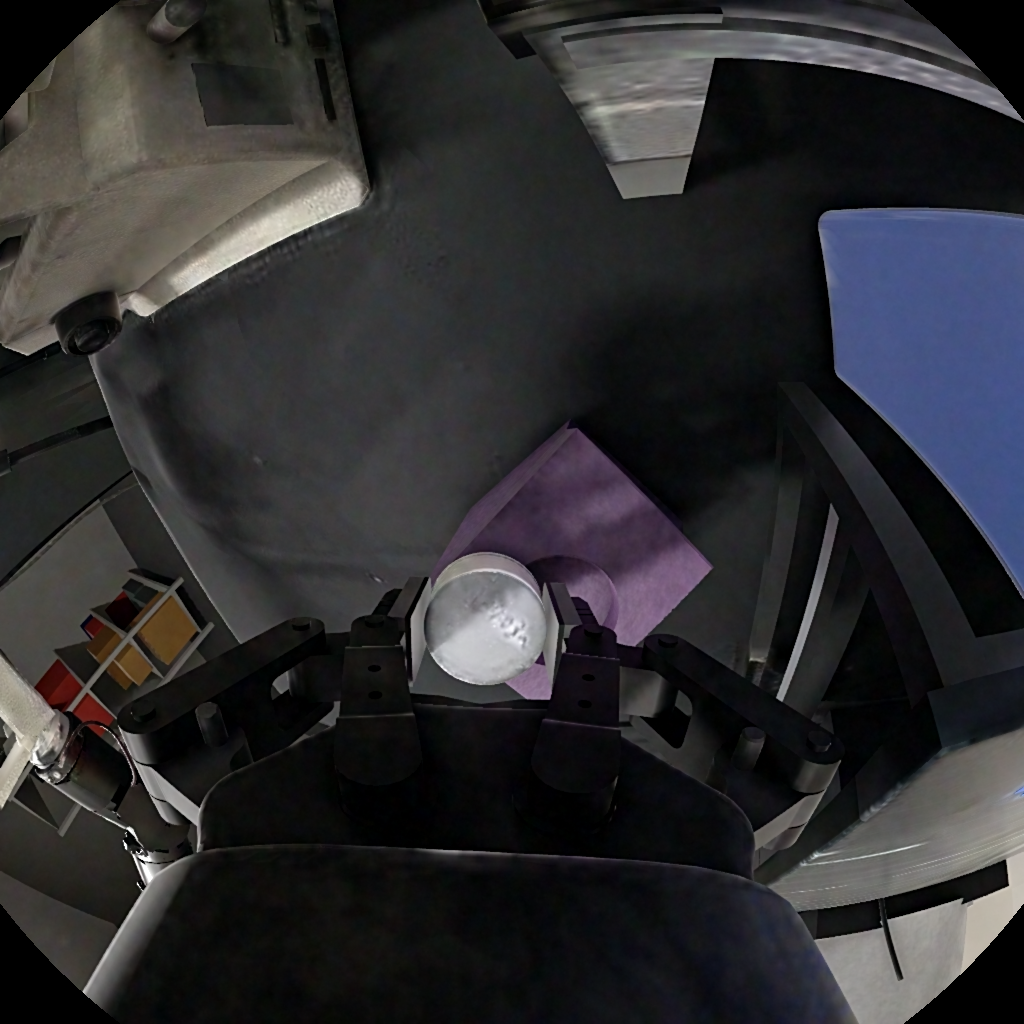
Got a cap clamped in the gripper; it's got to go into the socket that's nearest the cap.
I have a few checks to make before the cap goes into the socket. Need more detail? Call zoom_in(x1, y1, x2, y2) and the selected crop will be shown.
zoom_in(260, 320, 740, 800)
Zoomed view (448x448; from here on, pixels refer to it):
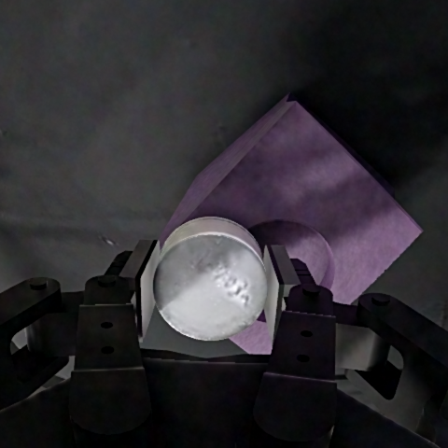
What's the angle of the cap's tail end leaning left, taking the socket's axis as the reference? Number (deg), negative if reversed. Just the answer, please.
-4
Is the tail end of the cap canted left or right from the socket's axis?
Right
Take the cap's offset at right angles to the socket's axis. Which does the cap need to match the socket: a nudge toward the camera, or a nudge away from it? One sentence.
It needs a nudge away from the camera.
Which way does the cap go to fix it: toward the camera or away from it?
Away from the camera, 5 mm.
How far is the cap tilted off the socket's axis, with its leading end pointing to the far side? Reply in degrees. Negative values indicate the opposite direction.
3
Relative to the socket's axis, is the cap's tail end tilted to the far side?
No
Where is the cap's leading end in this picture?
(211, 268)
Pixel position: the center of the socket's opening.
(279, 274)
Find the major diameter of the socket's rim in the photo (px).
114 px
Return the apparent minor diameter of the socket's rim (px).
103 px
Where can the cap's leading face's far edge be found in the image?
(213, 315)
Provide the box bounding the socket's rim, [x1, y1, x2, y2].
[221, 219, 334, 323]
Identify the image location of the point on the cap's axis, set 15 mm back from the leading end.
(210, 281)
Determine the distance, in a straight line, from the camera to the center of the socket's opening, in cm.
16.6 cm
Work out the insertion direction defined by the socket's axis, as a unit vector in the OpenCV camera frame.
[0.01, -0.17, 0.99]
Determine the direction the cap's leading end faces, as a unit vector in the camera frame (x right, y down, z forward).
[-0.05, -0.11, 0.99]
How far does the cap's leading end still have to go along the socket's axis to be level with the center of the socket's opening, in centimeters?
0.4 cm
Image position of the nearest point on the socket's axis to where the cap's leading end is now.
(279, 277)
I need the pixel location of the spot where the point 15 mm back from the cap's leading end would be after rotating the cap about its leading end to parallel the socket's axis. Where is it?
(208, 284)
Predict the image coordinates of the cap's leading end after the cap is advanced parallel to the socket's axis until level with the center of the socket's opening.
(211, 264)
